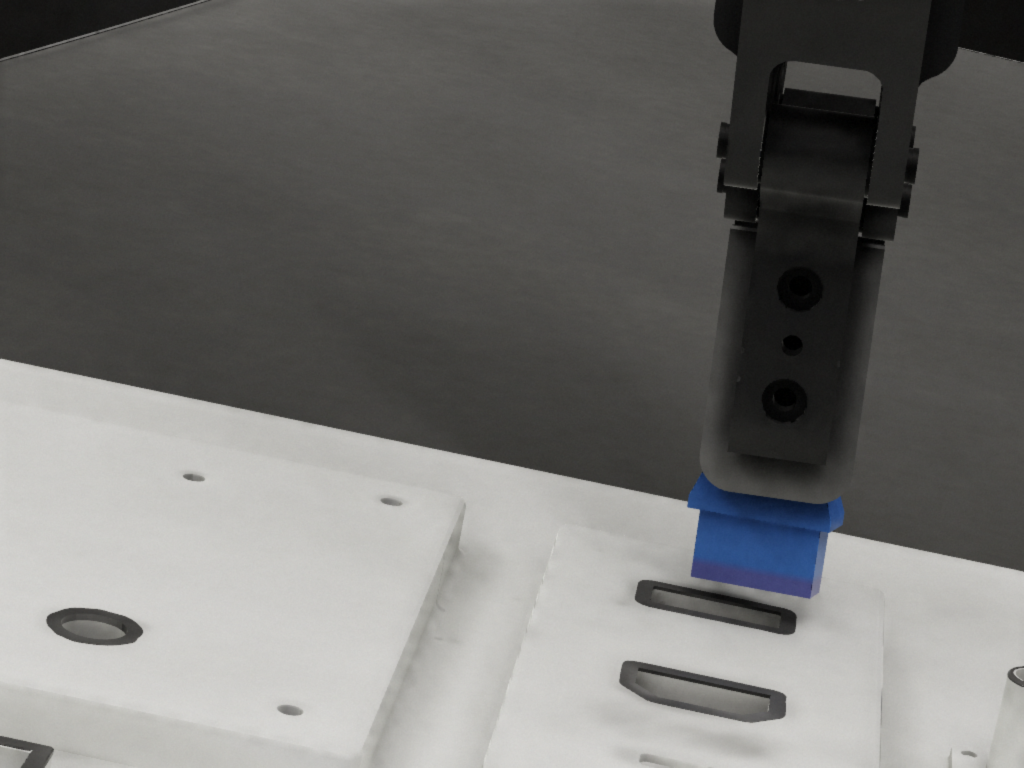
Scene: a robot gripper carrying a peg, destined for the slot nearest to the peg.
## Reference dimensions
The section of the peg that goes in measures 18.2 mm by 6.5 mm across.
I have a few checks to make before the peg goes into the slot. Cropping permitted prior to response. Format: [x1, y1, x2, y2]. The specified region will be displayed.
[600, 340, 950, 690]
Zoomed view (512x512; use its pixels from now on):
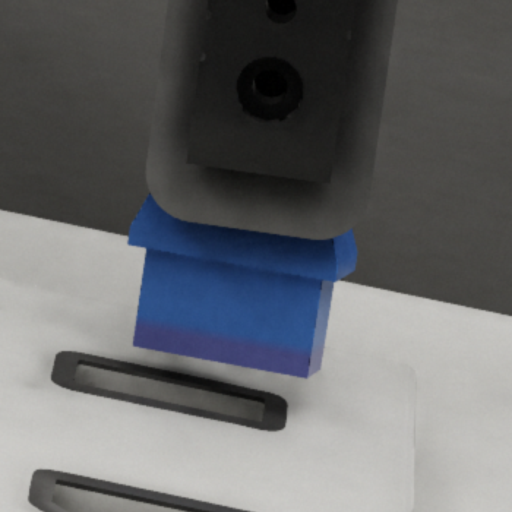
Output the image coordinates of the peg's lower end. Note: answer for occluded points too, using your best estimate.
(226, 357)
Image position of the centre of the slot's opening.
(169, 390)
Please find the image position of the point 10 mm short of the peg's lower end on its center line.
(241, 260)
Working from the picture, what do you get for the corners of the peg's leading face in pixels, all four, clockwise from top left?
(132, 346), (146, 337), (320, 369), (308, 379)
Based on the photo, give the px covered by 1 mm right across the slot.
10.0
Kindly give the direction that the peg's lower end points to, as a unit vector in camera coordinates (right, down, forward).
[-0.13, 0.98, 0.13]
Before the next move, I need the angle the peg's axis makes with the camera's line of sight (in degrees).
79.8
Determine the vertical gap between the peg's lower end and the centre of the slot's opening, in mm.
4
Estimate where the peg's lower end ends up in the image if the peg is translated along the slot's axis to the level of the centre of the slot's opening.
(218, 393)
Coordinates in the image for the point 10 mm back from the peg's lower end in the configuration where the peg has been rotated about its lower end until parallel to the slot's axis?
(246, 264)
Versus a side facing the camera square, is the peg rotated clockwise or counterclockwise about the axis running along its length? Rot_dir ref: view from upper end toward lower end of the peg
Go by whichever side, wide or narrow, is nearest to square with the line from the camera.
Clockwise
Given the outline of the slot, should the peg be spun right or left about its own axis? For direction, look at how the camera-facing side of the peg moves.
Right
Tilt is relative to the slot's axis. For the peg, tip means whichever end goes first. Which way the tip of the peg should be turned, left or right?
It should be turned to the left.
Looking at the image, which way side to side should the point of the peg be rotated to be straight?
Left
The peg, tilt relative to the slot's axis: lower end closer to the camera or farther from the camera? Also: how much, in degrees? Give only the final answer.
8.3° closer
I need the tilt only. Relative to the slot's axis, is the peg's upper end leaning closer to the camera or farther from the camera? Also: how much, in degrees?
8.3° farther
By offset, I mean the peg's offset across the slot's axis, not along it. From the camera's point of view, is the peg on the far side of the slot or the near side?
The far side
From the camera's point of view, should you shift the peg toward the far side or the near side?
The near side
